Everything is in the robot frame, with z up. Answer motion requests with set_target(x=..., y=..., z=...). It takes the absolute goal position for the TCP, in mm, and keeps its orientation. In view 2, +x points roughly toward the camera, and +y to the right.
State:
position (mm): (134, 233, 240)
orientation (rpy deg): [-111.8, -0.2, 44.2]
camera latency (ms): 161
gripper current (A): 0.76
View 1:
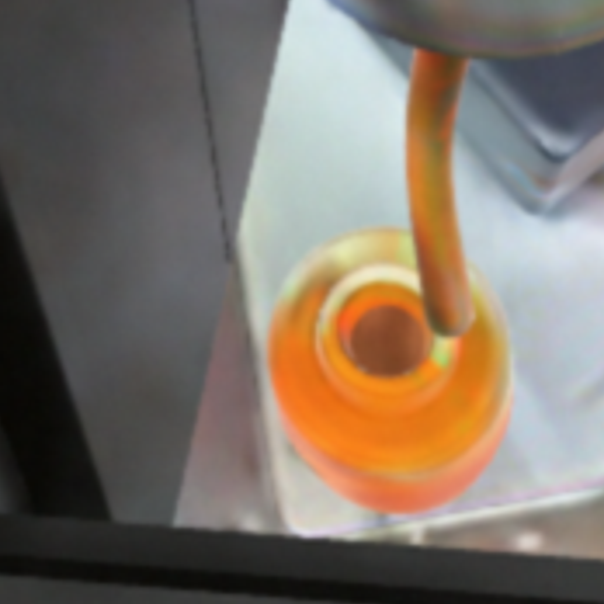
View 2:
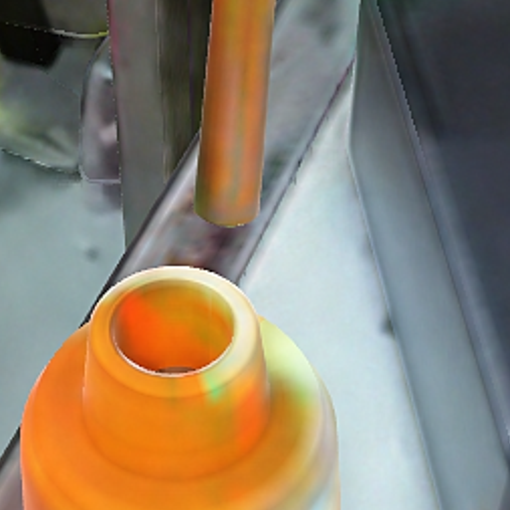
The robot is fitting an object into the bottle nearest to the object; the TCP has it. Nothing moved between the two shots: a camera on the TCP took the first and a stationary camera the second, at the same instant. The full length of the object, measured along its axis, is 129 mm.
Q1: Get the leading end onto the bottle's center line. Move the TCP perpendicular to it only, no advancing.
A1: set_target(x=126, y=228, z=240)

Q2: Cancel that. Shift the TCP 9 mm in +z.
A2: set_target(x=134, y=233, z=249)
